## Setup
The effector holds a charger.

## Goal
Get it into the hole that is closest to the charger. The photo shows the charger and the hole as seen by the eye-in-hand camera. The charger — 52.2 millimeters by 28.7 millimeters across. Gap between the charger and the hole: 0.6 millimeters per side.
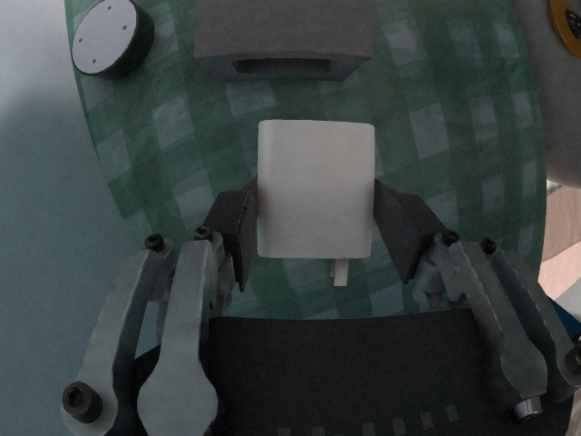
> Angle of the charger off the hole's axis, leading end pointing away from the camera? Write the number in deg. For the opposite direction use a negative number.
10
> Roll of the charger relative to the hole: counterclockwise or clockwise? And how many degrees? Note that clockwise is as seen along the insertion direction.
2° counterclockwise
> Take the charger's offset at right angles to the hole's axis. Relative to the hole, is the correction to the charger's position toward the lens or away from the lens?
Away from the lens
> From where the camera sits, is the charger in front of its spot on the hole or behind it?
in front
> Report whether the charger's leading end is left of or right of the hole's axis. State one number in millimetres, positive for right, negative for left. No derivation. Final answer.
16
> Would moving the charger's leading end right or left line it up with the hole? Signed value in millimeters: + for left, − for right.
16
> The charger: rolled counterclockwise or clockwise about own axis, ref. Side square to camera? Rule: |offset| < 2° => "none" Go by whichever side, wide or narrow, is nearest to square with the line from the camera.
Clockwise
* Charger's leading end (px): (315, 127)
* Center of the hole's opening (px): (284, 66)
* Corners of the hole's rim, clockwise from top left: (229, 60), (339, 60), (328, 73), (238, 74)
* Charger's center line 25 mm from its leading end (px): (315, 179)
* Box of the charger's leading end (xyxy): [256, 119, 378, 135]
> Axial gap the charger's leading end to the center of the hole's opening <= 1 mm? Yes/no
No
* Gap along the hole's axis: 35 mm
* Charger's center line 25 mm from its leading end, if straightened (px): (315, 178)
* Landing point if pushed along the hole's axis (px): (315, 57)
